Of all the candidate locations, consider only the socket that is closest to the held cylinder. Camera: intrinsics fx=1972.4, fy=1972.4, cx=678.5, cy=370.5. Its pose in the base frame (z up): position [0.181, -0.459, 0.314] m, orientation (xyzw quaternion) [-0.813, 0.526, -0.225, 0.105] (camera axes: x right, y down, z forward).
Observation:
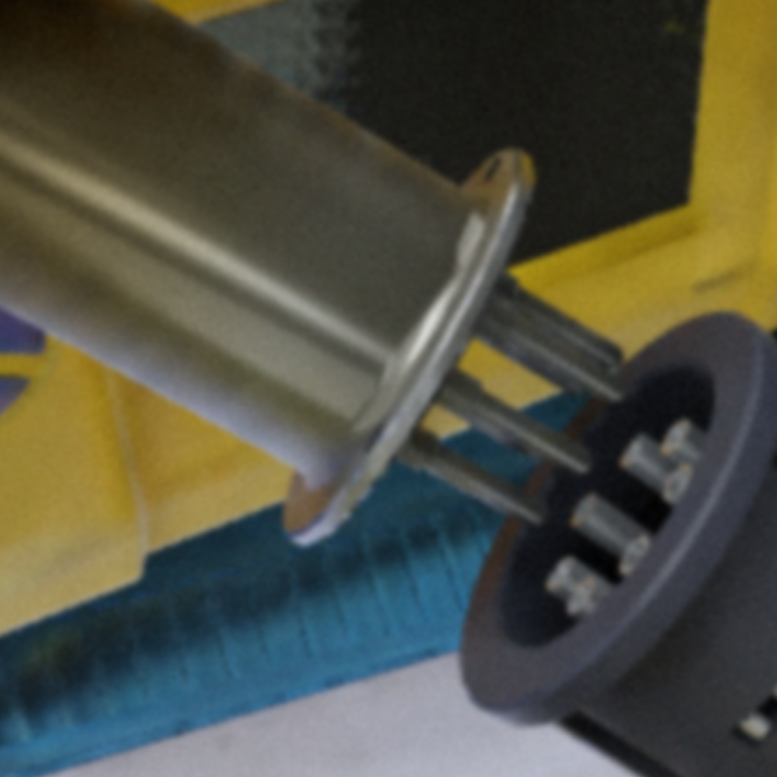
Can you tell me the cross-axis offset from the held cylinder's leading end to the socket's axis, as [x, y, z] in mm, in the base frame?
[-4.9, -1.4, 4.5]

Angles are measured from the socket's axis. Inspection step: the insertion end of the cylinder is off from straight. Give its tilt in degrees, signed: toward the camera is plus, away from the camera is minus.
3°

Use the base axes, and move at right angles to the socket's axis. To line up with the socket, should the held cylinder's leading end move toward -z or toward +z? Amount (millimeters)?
+z, 4.5 mm

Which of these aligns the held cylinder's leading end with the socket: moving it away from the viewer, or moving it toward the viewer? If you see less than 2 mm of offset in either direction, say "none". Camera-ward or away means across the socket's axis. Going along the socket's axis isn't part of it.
toward

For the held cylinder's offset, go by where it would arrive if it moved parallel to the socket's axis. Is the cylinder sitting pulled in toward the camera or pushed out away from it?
Pushed out away from the camera, 6.4 mm.

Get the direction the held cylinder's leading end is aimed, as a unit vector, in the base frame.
[0.02, -0.97, -0.25]

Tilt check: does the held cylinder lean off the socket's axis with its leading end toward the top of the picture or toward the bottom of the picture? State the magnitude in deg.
up, 5 degrees

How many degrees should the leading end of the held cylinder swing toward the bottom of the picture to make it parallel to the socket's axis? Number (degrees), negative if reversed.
5

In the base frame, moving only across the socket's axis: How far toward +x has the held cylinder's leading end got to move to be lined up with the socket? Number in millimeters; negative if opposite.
-4.9

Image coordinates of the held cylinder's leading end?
(576, 442)

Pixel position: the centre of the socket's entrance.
(601, 501)

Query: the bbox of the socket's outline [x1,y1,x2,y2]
[497, 363, 710, 646]

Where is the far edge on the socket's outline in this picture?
(558, 469)

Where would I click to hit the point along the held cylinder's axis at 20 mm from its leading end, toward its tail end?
(314, 290)

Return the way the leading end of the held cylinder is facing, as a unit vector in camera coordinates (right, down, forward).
[0.82, 0.49, 0.29]

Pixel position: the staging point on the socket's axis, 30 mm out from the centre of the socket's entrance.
(205, 228)

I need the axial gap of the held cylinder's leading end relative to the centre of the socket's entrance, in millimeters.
1.5 mm

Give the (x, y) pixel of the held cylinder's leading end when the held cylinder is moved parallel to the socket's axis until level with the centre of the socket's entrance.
(593, 454)

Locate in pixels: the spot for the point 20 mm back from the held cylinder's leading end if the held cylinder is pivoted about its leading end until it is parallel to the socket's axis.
(330, 270)
